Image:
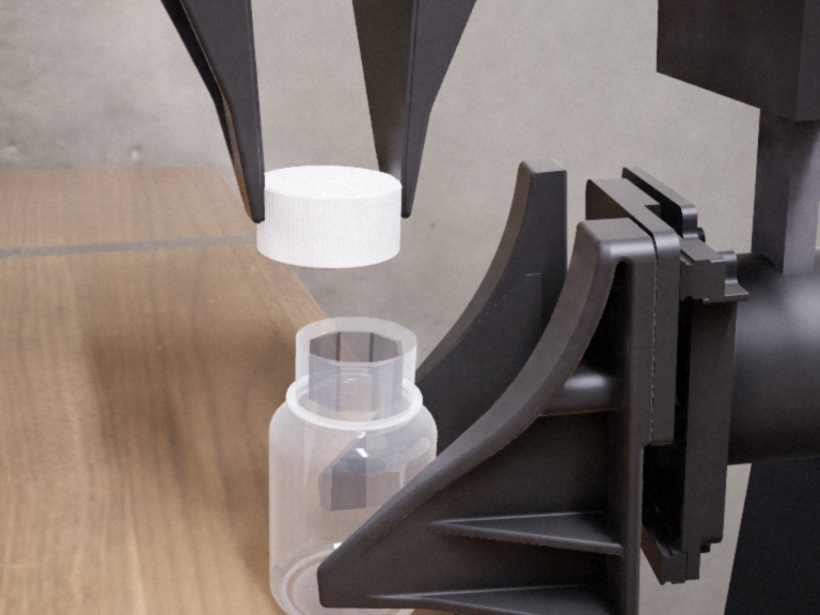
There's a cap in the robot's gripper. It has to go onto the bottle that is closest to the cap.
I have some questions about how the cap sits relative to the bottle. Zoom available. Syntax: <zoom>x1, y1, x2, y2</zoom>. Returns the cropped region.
<zoom>180, 140, 470, 430</zoom>
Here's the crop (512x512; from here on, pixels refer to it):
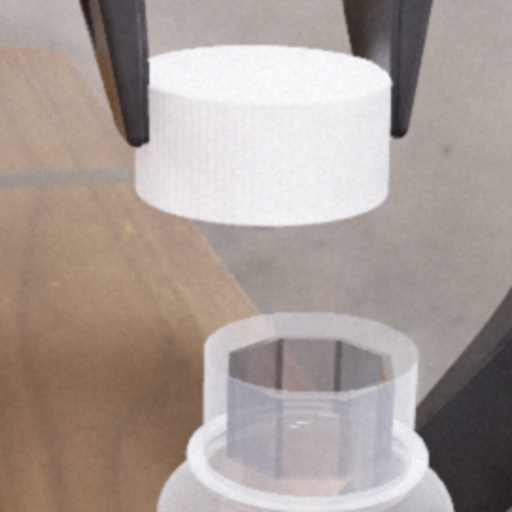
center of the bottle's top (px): [310, 365]
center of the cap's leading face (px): [262, 189]
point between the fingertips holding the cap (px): [255, 135]
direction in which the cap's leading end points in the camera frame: [-0.04, 0.94, 0.34]
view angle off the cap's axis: 74°
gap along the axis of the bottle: 25.2 mm
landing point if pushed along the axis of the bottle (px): [260, 346]
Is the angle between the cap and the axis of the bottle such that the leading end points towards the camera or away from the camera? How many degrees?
0°
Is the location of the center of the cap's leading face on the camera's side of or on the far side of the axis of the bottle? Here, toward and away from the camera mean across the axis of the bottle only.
far side
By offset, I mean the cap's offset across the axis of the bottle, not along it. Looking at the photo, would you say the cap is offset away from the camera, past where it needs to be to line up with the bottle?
Yes
